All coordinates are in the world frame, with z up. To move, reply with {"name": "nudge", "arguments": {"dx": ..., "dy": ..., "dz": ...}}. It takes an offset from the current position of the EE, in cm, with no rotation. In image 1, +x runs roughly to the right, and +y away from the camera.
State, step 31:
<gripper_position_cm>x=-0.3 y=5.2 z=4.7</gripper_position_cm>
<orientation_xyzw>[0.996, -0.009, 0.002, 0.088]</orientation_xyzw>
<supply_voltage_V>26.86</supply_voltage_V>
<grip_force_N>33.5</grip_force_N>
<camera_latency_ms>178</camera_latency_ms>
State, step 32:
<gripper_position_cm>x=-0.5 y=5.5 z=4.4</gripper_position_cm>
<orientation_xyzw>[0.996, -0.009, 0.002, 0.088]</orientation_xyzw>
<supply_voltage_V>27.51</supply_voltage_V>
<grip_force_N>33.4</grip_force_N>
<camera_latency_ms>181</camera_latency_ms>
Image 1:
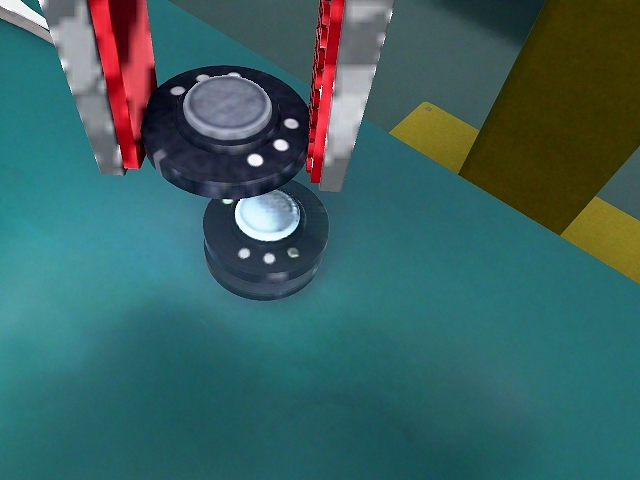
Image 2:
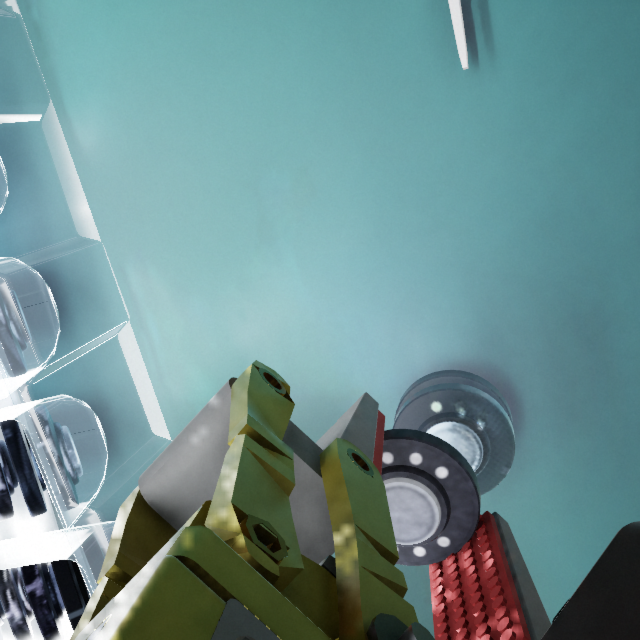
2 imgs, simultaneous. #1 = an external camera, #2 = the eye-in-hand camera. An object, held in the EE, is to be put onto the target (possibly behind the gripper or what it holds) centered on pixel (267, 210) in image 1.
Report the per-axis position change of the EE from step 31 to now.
x=-0.2 y=0.3 z=-0.3

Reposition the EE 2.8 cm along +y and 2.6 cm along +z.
{"name": "nudge", "arguments": {"dx": 0.0, "dy": 2.8, "dz": 2.6}}

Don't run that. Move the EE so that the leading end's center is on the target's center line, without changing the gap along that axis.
{"name": "nudge", "arguments": {"dx": 0.9, "dy": 0.4, "dz": 0.0}}
